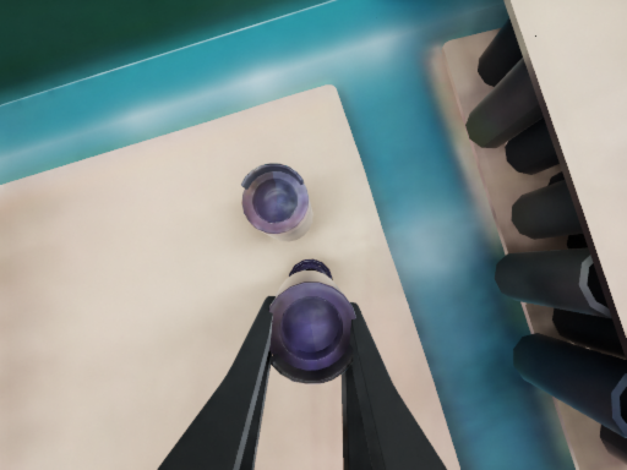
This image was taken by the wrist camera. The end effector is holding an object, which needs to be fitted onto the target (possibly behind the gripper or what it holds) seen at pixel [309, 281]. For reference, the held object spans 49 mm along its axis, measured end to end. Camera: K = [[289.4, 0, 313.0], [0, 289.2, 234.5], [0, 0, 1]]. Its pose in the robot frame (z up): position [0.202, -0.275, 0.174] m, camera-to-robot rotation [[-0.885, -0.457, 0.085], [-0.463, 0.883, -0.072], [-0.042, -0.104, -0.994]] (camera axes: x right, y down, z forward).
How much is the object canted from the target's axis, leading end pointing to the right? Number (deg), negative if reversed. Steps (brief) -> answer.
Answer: Leading end at [308, 302]
30 mm back along its center line: [310, 318]
If it were straight, that would be at [303, 312]
The difference has a component of 6.4 px to the right
At about 2.7 px/mm, that's 6.4 / 2.7 = 2.4 mm
Its rear end leans asin(2.4 / 30) = 5° that way, so its leading end points to the left
Final answer: -5
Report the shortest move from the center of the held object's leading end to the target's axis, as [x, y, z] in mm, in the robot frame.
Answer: [4.4, -7.2, 0.0]
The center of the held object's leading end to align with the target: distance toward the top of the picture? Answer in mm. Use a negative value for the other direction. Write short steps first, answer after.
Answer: Leading end at [308, 302], target at [309, 281]
Gap along the axis ≈ 19.7 mm
Pushed straight on, it lands at [310, 297]
Its miss has a component of 15.8 px toward the bottom of the picture
Scale that way ≈ 1.87 px/mm
Offset = 15.8 / 1.87 = 8.4 mm
Final answer: 8.4
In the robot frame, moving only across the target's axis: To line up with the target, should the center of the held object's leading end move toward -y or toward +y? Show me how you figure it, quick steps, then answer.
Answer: Move to the right ≈ -0.5 mm, along [-0.89, -0.46, 0.00]
Move toward the bottom of the picture ≈ -8.4 mm, along [-0.46, 0.89, 0.00]
y: -0.5 × -0.46 + -8.4 × 0.89 = -7.2 mm
Final answer: -y
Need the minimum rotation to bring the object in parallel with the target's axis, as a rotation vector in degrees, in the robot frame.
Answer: [1, 6, 0]
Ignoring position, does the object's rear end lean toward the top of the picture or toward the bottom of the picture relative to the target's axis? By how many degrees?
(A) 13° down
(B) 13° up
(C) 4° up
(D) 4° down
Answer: D
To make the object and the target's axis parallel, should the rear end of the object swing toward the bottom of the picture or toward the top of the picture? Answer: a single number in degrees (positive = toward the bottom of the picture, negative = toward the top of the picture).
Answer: -4
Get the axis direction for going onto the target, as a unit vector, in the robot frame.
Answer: [0.00, 0.00, -1.00]
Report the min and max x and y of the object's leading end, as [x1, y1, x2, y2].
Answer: [276, 270, 340, 334]
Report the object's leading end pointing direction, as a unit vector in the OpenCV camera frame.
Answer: [-0.04, 0.03, 1.00]
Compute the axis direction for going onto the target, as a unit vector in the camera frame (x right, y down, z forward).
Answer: [0.04, 0.10, 0.99]
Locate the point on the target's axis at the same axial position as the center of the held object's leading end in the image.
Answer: [307, 284]
